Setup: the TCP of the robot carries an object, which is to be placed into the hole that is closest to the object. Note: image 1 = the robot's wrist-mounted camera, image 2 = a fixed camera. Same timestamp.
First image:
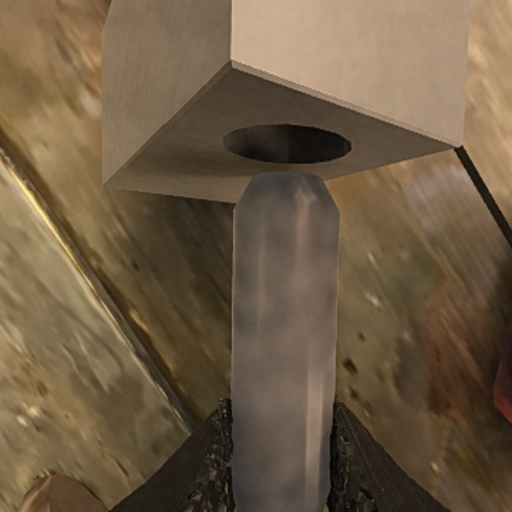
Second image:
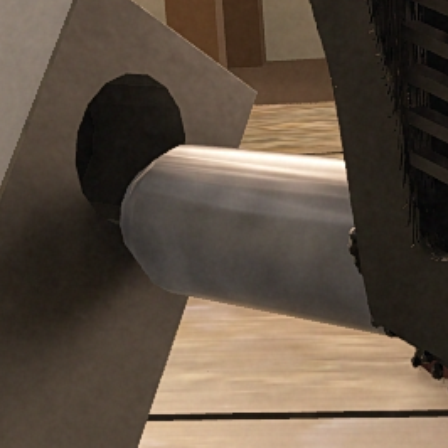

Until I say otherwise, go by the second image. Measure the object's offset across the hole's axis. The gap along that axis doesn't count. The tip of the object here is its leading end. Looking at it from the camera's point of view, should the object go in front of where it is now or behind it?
front
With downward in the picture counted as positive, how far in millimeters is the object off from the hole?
+10 mm
